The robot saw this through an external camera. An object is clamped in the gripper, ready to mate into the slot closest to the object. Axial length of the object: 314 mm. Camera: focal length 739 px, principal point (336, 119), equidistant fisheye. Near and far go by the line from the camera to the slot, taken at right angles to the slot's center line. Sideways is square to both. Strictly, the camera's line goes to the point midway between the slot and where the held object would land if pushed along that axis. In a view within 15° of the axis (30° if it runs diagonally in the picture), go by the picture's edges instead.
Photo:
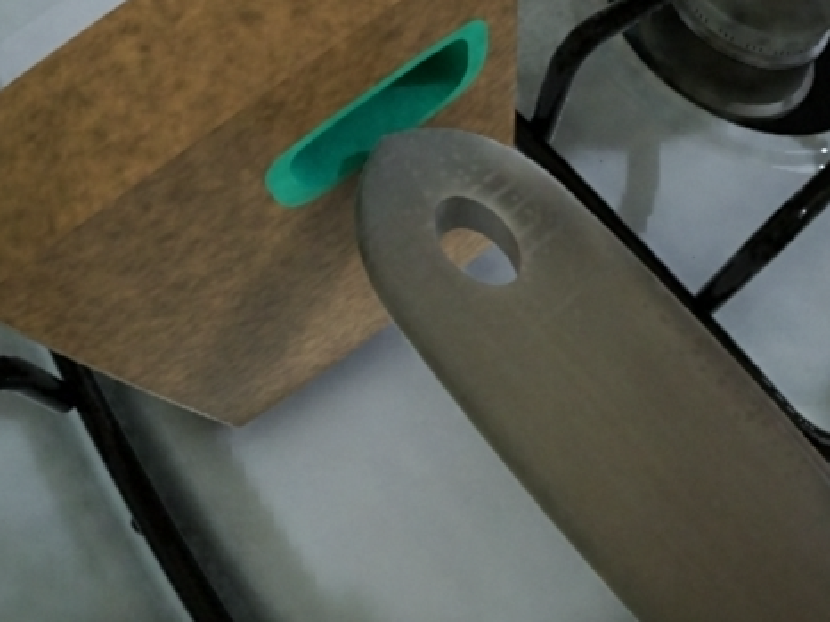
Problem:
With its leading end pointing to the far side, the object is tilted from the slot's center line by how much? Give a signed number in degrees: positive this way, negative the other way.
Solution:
1
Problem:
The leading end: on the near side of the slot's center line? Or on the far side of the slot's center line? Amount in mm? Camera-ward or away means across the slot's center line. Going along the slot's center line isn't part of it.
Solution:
4.4 mm to the far side
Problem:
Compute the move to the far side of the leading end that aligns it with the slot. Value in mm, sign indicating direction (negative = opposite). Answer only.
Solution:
-4.4
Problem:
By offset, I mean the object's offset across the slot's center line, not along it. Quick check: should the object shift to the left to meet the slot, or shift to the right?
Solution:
It should shift to the right.
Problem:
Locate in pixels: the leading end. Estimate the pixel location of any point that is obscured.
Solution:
(387, 152)
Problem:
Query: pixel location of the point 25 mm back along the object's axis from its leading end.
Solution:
(530, 313)
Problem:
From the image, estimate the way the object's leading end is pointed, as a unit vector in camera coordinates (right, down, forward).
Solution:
[-0.56, -0.64, 0.53]
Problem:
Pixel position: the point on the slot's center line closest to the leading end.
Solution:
(392, 125)
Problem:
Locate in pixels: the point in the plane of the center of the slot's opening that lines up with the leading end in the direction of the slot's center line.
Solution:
(380, 145)
